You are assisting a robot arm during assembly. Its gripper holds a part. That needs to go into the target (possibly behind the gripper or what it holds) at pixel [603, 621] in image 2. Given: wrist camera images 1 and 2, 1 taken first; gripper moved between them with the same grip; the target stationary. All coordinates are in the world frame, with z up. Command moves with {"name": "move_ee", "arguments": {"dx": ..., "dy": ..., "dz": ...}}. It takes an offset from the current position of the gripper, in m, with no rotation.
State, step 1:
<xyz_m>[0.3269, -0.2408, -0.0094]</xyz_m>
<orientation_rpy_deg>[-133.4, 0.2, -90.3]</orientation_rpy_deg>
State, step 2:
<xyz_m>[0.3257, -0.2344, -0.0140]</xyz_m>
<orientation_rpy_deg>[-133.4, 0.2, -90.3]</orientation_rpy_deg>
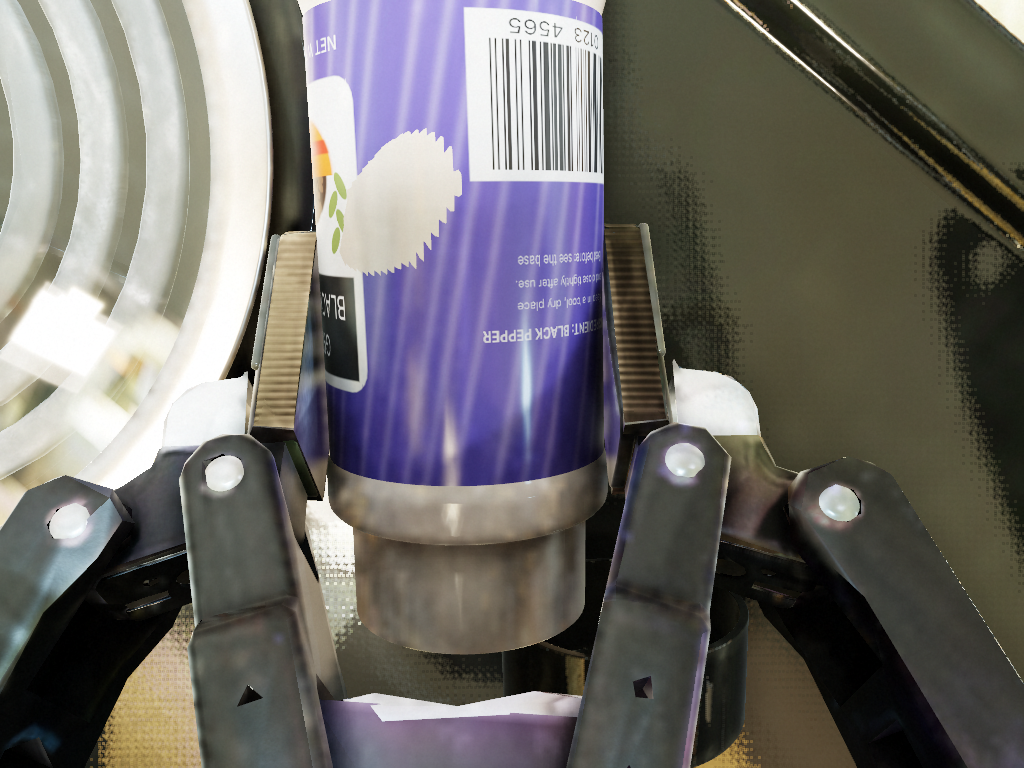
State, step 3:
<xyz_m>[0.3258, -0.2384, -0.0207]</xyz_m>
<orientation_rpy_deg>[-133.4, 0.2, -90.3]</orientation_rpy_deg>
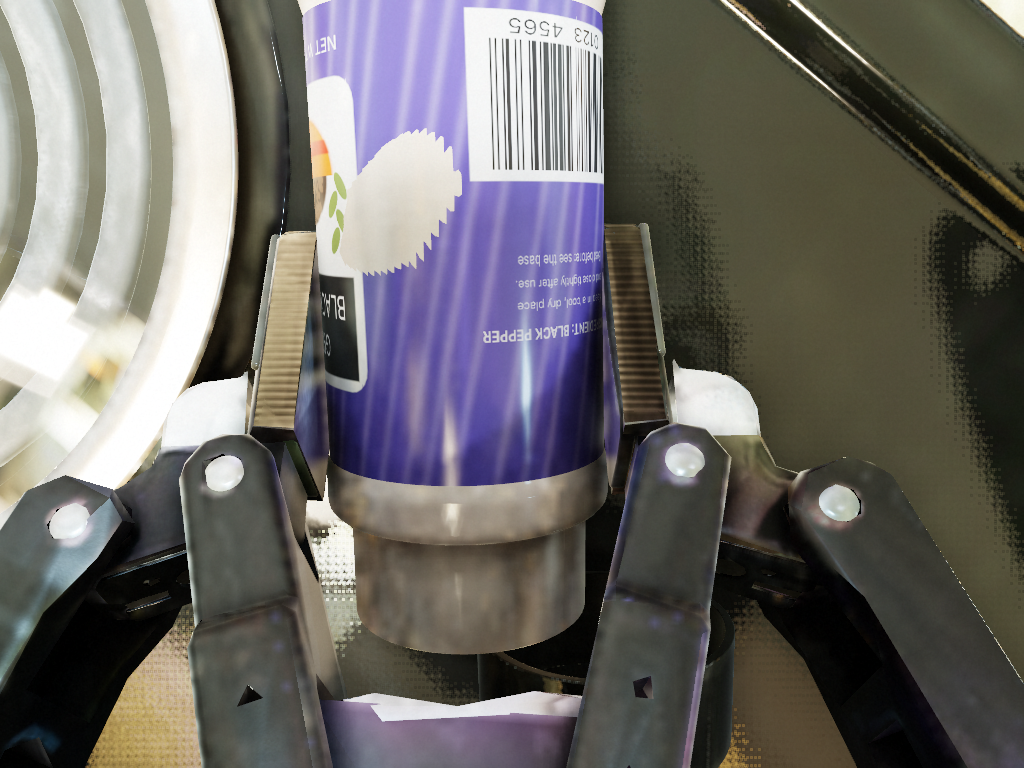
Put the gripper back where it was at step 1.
{"name": "move_ee", "arguments": {"dx": 0.0011, "dy": -0.0024, "dz": 0.0113}}
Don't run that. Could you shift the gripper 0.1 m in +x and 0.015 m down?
{"name": "move_ee", "arguments": {"dx": 0.1000, "dy": 0.0000, "dz": -0.0150}}
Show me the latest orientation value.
[-133.4, 0.2, -90.3]
